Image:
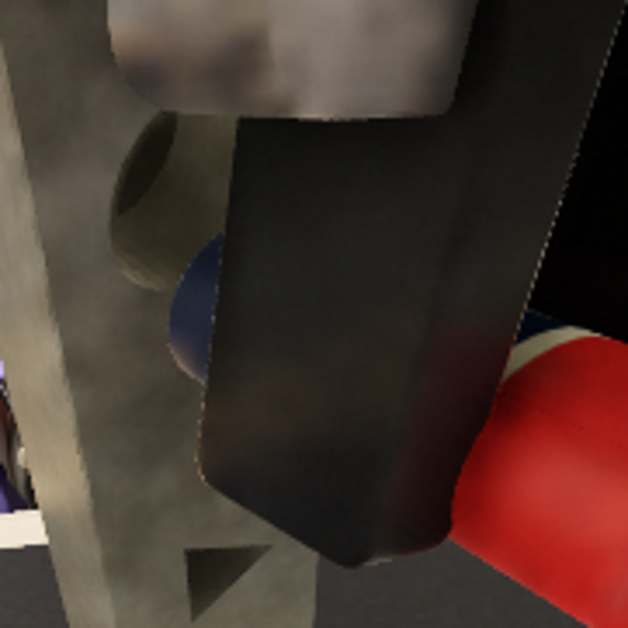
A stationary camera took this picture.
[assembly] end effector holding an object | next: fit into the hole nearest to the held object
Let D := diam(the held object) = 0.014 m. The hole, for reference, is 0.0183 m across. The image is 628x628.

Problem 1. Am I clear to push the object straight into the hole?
Not yet. Tilt the object's back end 5 degrees down in the image and 4 degrees away from the camera, pivoting on its leading end. Shift the object 5.6 mm up in the image. Then push it straight in.
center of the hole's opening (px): (193, 191)
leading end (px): (230, 300)
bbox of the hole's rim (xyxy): [109, 78, 279, 289]
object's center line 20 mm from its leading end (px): (372, 370)
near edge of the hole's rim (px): (131, 148)
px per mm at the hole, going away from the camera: 7.9
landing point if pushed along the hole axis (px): (164, 253)
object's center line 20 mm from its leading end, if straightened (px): (365, 396)
